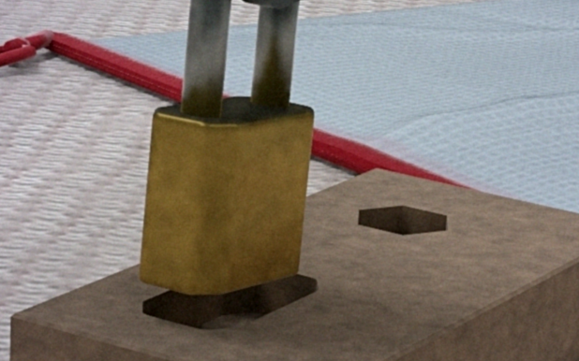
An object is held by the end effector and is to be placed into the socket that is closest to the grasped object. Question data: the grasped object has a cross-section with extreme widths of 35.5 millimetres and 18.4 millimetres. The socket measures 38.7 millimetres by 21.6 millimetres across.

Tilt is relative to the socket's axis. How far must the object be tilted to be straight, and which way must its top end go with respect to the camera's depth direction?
4.9 degrees, top end toward the camera

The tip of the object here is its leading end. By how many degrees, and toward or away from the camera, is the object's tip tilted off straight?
4.9 degrees, toward the camera.

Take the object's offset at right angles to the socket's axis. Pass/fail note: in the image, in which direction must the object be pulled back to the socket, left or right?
Right

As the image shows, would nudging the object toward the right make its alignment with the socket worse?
No

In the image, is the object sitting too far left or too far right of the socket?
Left

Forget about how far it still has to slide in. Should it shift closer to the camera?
No

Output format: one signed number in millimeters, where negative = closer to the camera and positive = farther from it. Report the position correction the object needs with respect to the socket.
4

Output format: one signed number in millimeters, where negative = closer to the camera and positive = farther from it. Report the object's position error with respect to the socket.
-4

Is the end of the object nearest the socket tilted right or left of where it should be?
left

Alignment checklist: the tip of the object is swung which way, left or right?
left
